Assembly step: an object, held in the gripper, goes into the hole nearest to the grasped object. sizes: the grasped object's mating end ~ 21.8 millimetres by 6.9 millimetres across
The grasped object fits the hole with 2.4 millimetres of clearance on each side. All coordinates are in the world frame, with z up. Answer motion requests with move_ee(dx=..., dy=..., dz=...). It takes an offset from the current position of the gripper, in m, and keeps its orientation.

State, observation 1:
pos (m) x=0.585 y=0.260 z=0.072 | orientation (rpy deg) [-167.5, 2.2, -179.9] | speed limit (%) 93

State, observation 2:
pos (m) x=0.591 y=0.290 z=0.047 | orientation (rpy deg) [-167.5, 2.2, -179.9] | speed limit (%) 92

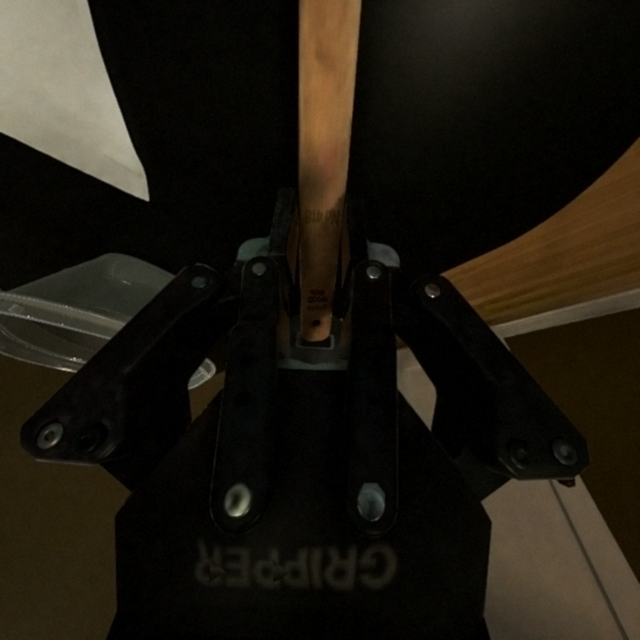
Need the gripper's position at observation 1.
x=0.585 y=0.260 z=0.072

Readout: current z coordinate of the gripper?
0.047

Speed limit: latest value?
92%

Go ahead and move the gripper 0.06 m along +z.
move_ee(dx=0.000, dy=0.000, dz=0.060)
